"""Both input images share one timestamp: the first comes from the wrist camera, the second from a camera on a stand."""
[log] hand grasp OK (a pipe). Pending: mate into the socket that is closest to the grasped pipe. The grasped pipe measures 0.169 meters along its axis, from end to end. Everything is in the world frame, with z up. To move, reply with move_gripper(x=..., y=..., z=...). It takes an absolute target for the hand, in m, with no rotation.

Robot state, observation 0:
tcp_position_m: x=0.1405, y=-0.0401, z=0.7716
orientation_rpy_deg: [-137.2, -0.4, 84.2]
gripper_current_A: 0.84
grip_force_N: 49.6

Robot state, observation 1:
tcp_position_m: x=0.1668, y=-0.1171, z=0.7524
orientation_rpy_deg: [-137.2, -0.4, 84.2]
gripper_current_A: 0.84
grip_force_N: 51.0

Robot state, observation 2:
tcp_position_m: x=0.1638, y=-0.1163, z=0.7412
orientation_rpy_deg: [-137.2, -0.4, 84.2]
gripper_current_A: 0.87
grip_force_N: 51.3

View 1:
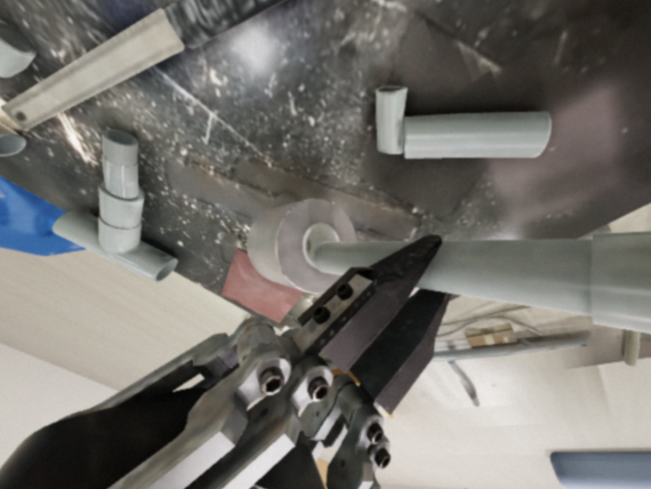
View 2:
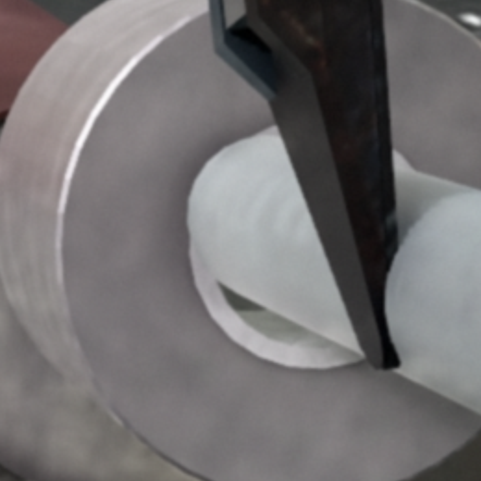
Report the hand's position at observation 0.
x=0.1405, y=-0.0401, z=0.7716
